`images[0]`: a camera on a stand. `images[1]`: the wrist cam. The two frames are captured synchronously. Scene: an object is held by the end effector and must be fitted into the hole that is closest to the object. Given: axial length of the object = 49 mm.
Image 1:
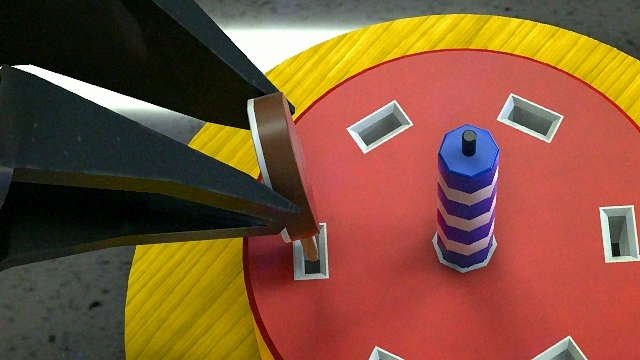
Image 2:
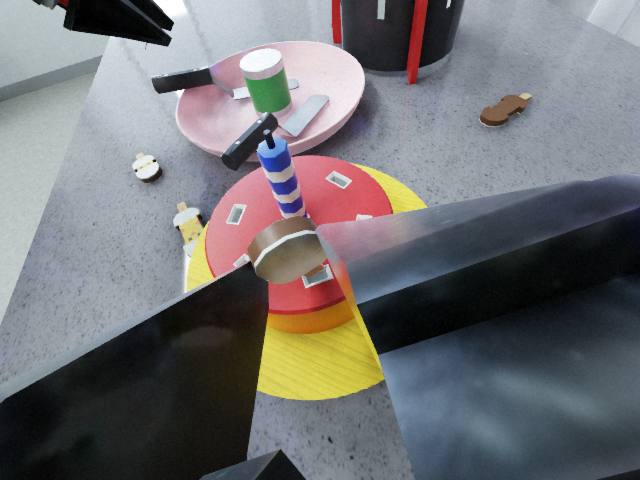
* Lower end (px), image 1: (312, 248)
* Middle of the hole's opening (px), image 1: (310, 251)
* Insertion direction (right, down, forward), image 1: [0.04, 0.41, 0.91]
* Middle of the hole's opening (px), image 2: (316, 275)
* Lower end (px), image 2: (316, 272)
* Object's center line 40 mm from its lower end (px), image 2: (282, 245)
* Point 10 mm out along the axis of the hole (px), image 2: (314, 266)
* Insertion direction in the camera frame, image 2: [0.12, 0.53, 0.84]
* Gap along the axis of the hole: 3 mm
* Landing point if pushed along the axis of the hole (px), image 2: (317, 274)
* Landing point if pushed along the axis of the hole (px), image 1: (312, 253)
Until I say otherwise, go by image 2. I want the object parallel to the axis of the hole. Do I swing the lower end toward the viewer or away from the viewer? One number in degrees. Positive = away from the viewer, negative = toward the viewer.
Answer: -9
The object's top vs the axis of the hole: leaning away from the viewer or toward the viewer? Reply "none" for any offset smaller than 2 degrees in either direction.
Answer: Toward
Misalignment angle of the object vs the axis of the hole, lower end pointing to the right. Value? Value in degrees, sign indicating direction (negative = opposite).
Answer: 12
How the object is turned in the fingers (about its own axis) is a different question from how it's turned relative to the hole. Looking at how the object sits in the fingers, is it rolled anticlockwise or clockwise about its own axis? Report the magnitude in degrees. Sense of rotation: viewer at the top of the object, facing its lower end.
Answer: Anticlockwise, 11 degrees
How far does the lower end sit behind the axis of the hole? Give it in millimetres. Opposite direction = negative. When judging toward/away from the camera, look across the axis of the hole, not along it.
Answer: 1
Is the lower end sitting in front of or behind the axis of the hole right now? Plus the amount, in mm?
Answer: Behind, 1 mm
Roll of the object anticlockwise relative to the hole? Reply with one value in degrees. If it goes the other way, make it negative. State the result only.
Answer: 8
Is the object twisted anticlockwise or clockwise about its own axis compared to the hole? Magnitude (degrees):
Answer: Anticlockwise, 8 degrees
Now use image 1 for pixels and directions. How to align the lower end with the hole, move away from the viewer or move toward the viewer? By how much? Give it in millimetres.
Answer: Away, 1 mm
